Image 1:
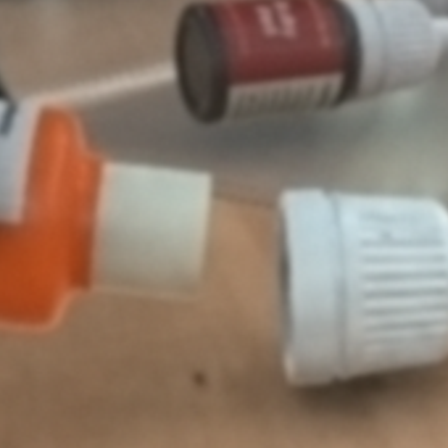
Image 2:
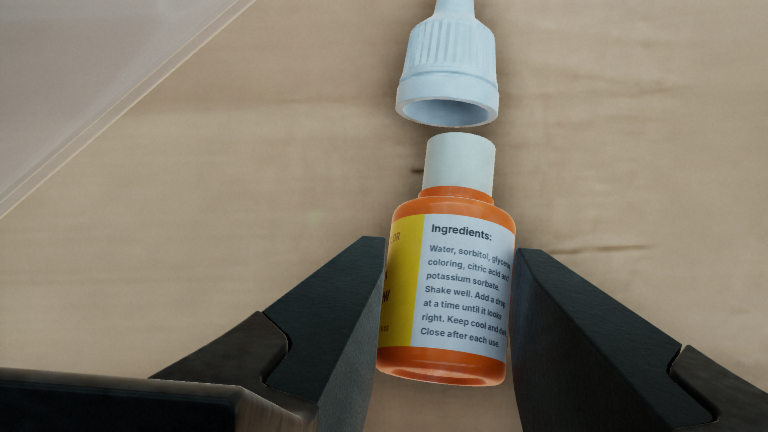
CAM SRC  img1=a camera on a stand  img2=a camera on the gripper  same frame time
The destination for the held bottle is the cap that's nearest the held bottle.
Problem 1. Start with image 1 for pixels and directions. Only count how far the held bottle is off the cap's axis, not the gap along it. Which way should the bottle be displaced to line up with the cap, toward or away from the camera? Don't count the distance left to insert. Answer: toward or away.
away
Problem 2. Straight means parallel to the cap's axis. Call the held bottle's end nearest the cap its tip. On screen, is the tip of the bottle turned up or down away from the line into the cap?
down
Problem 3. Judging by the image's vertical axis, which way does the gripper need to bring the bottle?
Down
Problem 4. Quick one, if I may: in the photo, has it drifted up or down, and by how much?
Up, 4.7 mm
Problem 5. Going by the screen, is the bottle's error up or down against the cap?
The error is up on the screen.
